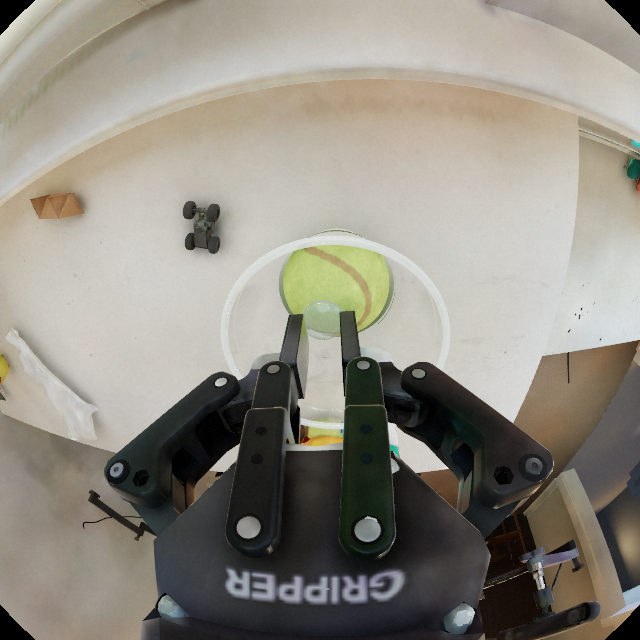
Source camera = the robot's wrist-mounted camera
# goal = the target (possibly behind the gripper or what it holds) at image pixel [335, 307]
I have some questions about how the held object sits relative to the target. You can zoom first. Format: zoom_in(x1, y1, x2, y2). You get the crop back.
zoom_in(280, 260, 380, 360)
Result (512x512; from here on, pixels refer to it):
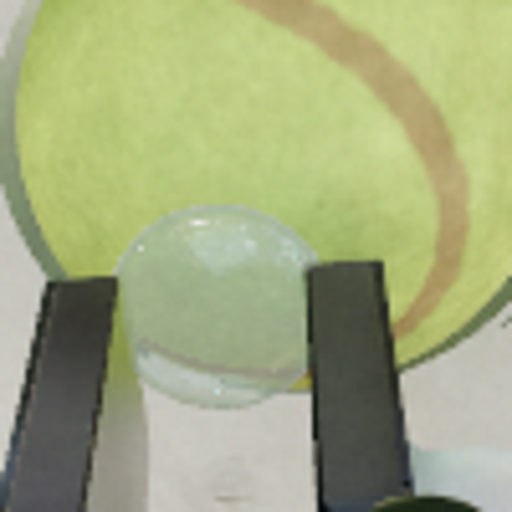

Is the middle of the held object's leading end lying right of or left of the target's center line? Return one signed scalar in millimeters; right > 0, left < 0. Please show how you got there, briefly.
Leading end at [220, 294], target at [285, 243]
Gap along the axis ≈ 10.7 mm
Pushed straight on, it lands at [225, 241]
Its miss has a component of 60.6 px left
Scale that way ≈ 9.93 px/mm
Offset = 60.6 / 9.93 = 6.1 mm
Answer: -6.1
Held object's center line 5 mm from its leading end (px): [218, 319]
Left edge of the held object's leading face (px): [115, 289]
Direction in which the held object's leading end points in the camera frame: [0.03, -0.47, 0.88]
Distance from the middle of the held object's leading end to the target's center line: 6.1 mm
